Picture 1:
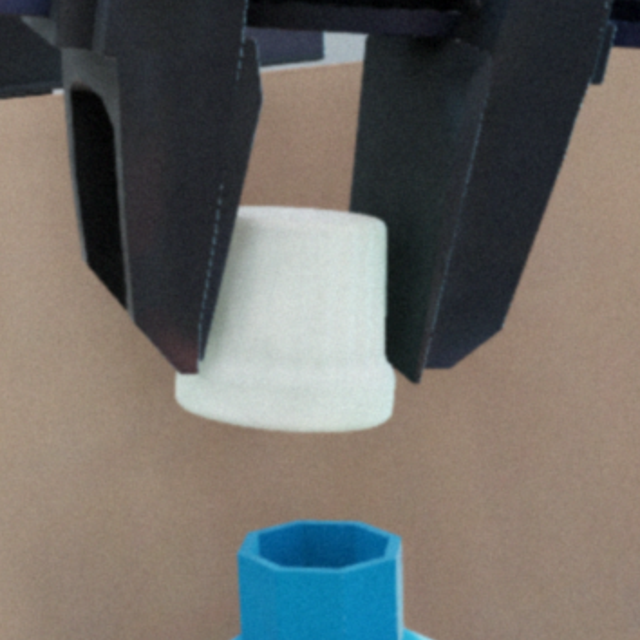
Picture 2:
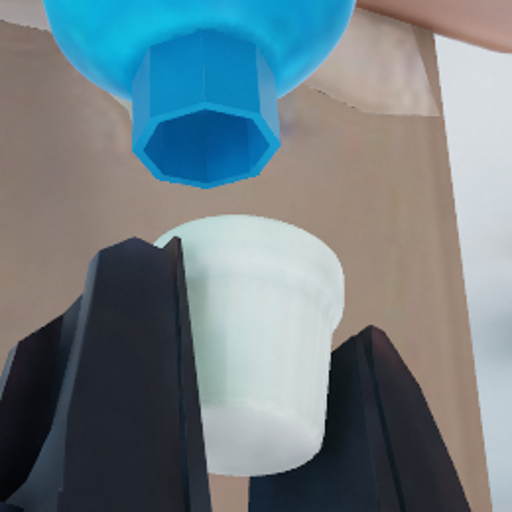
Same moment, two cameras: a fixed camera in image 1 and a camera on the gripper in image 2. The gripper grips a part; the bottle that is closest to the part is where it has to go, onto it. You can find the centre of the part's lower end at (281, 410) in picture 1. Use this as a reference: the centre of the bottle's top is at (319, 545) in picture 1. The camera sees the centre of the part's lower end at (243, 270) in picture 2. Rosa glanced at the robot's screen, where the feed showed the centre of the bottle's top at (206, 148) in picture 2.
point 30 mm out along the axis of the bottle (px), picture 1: (310, 310)
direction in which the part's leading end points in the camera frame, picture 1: [-0.04, 0.98, 0.21]
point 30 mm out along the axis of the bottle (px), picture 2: (215, 348)
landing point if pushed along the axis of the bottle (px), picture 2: (235, 155)
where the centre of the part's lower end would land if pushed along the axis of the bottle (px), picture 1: (287, 552)

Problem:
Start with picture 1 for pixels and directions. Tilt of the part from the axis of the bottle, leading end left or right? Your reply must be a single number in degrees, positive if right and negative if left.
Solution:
-7

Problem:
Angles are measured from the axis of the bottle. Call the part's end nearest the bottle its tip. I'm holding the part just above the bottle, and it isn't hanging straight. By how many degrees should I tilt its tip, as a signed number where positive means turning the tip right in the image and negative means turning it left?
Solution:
7°

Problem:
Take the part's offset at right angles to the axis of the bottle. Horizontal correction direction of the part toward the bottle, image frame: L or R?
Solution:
R

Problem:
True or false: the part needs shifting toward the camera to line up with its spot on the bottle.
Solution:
False

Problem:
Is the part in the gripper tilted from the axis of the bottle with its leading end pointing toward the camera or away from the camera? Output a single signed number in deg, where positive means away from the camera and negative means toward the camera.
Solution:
-3

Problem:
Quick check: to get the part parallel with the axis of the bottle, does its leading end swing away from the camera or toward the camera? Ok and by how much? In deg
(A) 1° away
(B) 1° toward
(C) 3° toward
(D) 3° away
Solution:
D
